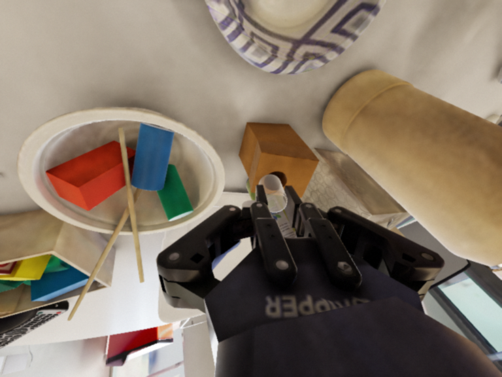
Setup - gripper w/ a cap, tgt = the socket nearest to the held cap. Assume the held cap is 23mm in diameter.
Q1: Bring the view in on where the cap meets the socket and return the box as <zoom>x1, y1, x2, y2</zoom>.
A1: <zoom>210, 150, 310, 250</zoom>
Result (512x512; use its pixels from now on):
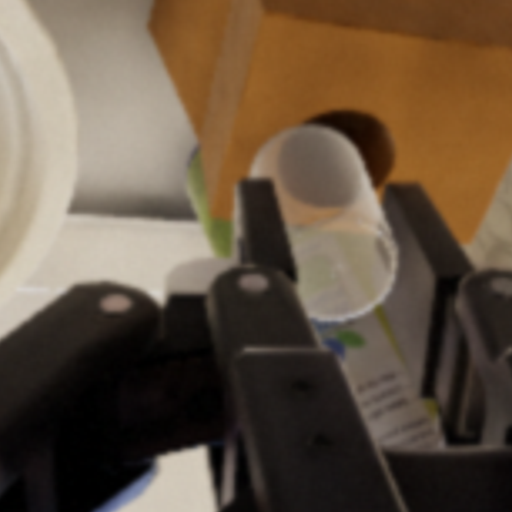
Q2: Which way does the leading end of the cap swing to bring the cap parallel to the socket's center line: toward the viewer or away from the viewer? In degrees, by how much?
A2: Toward, 11.4 degrees
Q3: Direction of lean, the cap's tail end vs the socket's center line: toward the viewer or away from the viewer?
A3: Toward
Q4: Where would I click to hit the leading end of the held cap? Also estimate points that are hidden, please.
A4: (306, 178)
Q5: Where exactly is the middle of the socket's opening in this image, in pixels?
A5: (336, 160)
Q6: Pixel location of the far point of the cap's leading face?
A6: (322, 225)
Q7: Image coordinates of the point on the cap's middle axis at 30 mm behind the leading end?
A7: (330, 250)
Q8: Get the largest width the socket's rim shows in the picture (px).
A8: 121 px
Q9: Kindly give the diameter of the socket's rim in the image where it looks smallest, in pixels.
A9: 95 px
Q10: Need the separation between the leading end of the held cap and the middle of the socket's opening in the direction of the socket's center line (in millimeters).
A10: 4.8 mm
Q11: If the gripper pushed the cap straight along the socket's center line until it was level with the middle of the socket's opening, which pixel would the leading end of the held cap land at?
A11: (302, 164)
